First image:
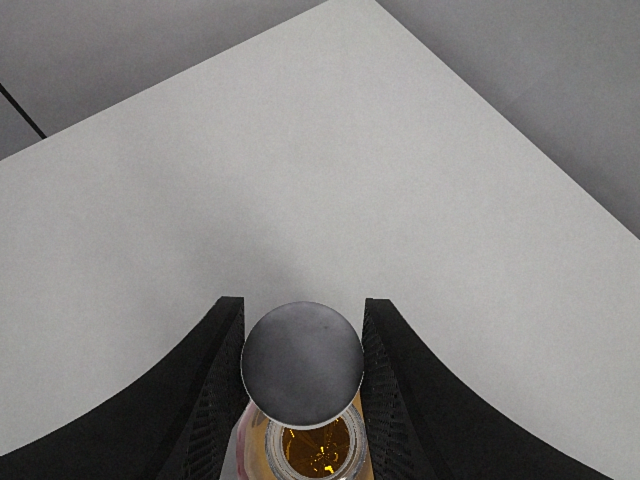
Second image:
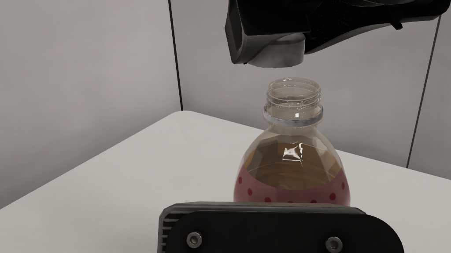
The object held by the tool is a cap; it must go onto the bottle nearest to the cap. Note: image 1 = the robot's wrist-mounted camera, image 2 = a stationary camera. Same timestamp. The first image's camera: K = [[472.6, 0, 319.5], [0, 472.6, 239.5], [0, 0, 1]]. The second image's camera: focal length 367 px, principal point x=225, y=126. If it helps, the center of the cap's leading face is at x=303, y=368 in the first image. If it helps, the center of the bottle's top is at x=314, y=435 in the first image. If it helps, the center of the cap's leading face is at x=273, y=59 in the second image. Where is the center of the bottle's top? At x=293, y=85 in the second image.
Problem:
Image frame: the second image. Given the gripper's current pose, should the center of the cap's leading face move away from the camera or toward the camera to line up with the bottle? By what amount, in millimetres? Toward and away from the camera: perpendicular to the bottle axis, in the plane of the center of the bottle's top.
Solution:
12.7 mm toward

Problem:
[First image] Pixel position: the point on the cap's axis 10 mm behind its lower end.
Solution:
x=302, y=361

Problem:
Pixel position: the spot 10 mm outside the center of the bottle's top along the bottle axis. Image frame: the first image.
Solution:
x=313, y=433

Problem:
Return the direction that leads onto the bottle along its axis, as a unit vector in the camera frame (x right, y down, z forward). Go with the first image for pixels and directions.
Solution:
[0.02, 0.43, 0.90]

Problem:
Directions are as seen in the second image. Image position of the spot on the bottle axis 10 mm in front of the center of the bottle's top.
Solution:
x=294, y=66

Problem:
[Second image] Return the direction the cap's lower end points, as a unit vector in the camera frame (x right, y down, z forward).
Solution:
[0.03, 0.89, 0.45]

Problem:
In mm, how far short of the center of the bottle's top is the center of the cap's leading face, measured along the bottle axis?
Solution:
9.4 mm

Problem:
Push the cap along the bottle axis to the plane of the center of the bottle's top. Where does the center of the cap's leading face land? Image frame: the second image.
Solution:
x=273, y=76

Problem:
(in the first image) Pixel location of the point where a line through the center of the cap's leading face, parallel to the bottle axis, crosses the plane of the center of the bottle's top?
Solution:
x=305, y=375

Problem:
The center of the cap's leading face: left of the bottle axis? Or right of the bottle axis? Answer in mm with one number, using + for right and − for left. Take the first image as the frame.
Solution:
-2.7

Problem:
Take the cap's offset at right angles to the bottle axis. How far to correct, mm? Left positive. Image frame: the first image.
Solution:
-2.7 mm
